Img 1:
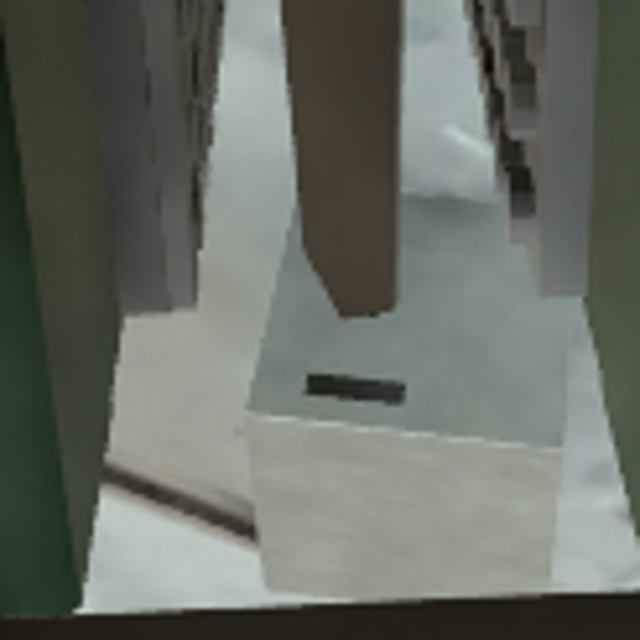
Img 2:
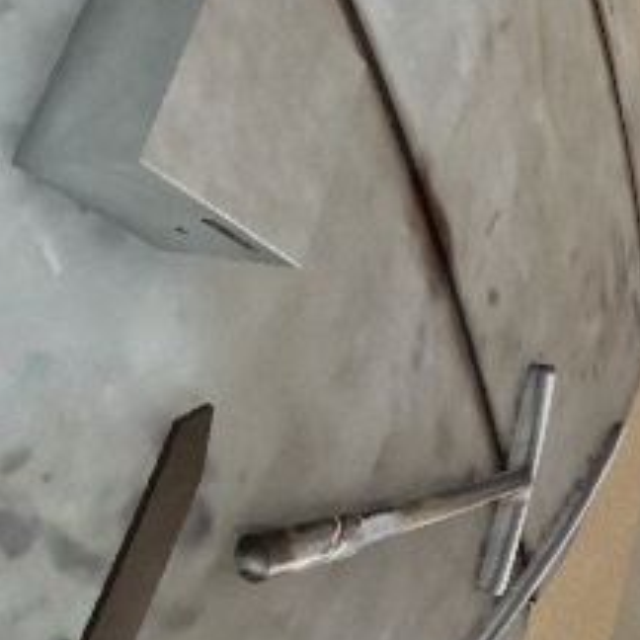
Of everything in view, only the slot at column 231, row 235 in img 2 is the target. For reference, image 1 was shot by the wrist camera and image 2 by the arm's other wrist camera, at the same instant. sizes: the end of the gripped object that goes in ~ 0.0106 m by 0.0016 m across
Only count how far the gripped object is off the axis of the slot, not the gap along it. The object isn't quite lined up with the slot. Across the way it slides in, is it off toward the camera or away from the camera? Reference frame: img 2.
toward

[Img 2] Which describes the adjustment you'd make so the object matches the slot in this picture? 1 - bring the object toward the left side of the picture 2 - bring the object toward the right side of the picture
1

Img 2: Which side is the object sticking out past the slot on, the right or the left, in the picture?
right

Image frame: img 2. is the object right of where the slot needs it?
yes
